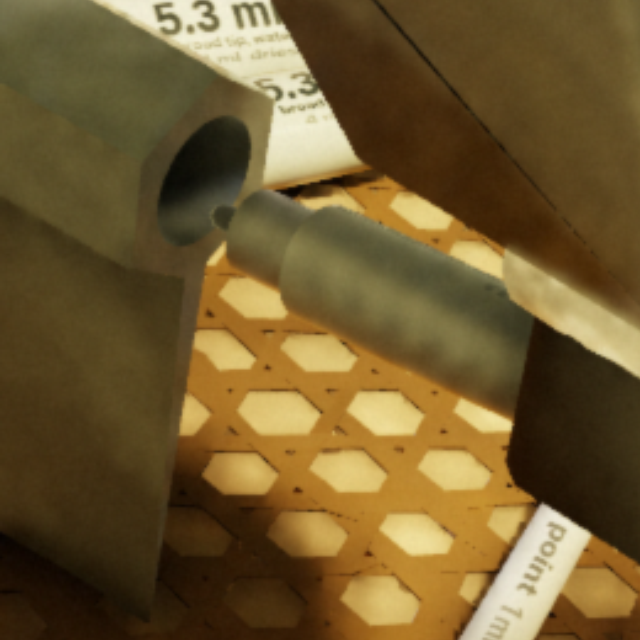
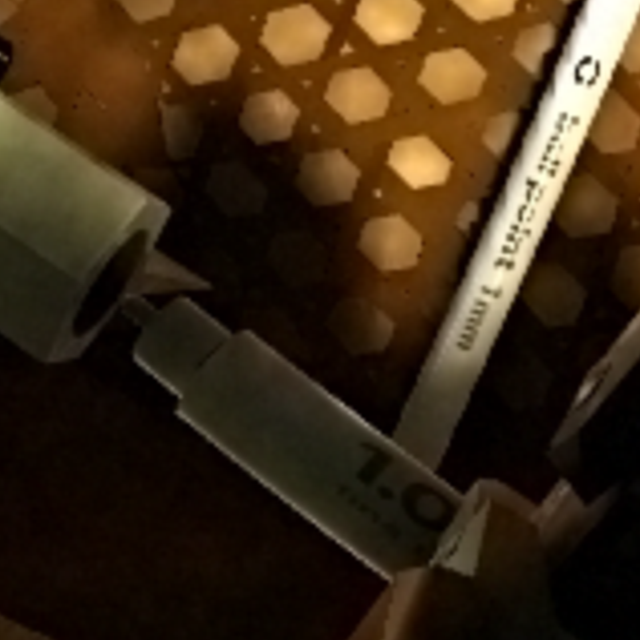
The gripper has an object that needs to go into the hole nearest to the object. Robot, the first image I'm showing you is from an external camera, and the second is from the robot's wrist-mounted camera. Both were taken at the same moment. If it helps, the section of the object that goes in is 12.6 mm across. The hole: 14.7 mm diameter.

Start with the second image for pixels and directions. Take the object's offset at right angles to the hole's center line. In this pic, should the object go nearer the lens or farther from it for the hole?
Nearer
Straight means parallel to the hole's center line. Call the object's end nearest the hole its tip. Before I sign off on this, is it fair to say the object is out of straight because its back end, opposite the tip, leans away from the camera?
No
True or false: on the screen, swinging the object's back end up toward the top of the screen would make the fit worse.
False
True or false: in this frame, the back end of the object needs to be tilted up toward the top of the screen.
True
